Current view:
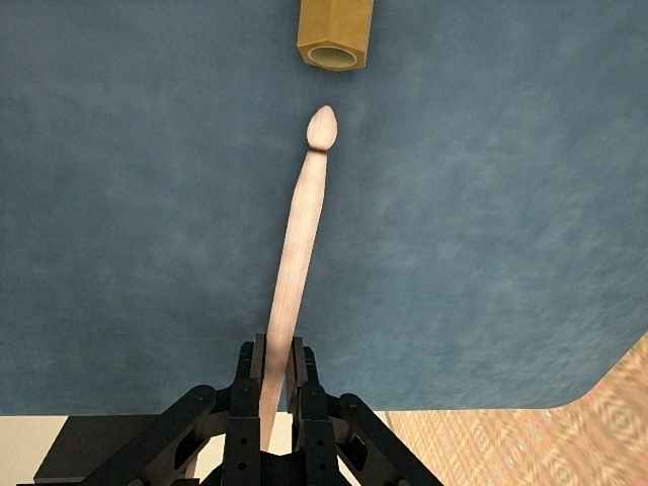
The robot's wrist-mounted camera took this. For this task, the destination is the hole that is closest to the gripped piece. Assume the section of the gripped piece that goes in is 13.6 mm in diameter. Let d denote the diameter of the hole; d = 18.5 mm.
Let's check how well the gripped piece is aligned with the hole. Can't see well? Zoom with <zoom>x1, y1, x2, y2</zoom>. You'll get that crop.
<zoom>220, 0, 490, 270</zoom>
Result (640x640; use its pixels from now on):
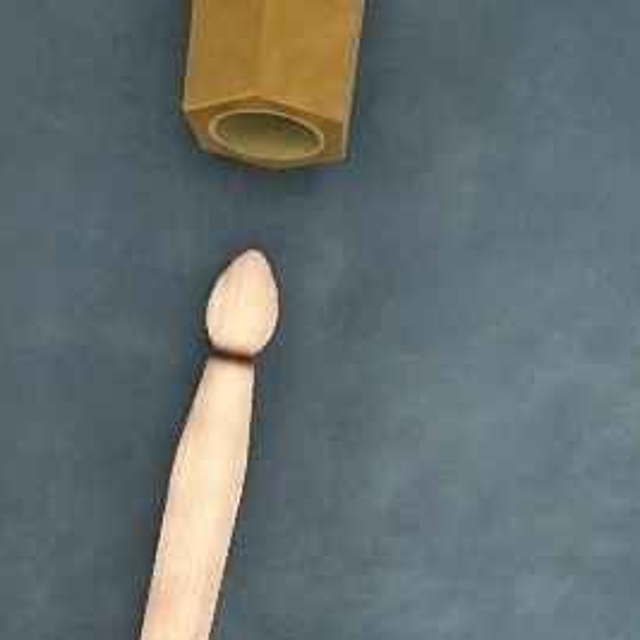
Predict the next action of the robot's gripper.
Swing the gripped piece's rear end 5° right and 10° to the near side, pivoting on its leading end. Shift the gripped piece 7.6 mm to the near side. Then push it straight in.
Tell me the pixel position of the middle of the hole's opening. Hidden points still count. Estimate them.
x=266, y=136
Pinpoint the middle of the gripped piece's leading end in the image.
x=255, y=249
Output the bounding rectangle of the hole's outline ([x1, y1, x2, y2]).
[214, 112, 319, 157]
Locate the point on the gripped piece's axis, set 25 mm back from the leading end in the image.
x=228, y=382
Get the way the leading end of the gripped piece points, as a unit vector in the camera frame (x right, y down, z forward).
[0.21, -0.92, -0.33]
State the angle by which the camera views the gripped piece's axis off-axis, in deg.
86
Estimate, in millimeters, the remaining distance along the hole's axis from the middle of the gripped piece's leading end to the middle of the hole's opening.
16.9 mm
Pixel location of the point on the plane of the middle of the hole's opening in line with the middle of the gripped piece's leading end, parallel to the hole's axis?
x=266, y=153
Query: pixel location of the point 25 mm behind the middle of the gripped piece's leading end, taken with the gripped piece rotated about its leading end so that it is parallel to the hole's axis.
x=239, y=384
